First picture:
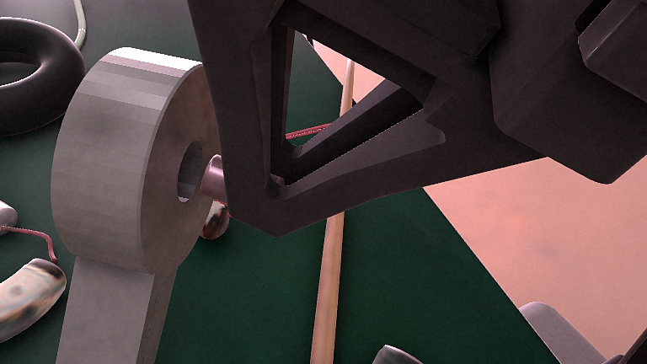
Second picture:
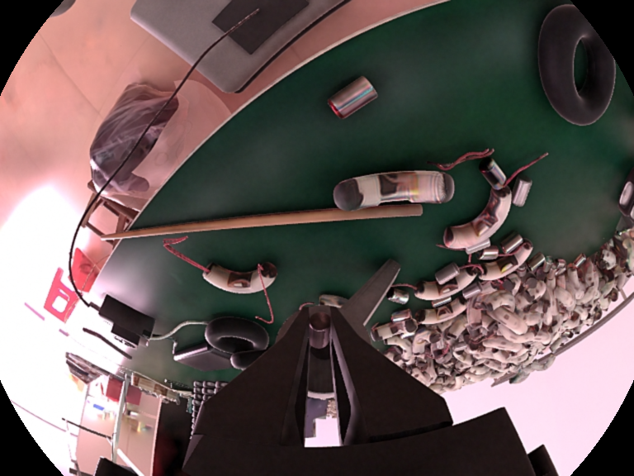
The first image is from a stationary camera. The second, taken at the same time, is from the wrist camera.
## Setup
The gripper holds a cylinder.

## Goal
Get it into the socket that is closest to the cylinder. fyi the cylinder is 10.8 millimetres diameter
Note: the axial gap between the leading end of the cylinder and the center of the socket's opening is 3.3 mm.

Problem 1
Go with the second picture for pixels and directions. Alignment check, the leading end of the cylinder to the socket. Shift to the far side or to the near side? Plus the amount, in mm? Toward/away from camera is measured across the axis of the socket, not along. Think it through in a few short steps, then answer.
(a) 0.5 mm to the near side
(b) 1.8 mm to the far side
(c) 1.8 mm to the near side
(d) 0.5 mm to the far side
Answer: The second picture: leading end at (318, 340), socket at (324, 346)
The first picture: leading end at (208, 173), socket at (190, 171)
Let g be the gap along the axis, d the offset away from the second picture's camera, and s the offset to the right in the second picture
s ≈ -3.6 mm
In the second picture it looks 2.7 mm out along the axis: 0.34 g + 0.94 d + 0.04 s = 2.7
In the first picture it looks 4.4 mm out along the axis: 0.94 g + 0.18 d - 0.28 s = 4.4
Solving: g = 3.3 mm, d = 1.8 mm
Answer: c

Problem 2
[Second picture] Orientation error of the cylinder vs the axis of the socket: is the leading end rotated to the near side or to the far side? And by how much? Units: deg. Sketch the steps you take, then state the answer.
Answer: Leading end at (318, 340)
10 mm back along its center line: (319, 330)
If it were straight, that would be at (319, 332)
The difference has a component of 2.9 px to the far side
At about 1.82 px/mm, that's 2.9 / 1.82 = 1.6 mm
Its tail end leans asin(1.6 / 10) = 9° that way, so its leading end points to the near side
Answer: near side, 9 degrees
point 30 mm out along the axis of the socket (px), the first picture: (308, 198)
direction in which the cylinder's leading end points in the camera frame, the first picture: [-0.94, -0.34, 0.00]
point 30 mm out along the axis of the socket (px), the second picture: (329, 323)
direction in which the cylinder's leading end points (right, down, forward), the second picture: [-0.05, 0.81, 0.58]
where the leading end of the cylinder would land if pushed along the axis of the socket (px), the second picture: (318, 342)
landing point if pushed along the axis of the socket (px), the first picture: (195, 171)

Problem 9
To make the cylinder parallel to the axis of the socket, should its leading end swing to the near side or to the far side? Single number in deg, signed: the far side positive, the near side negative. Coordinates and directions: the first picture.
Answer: 6
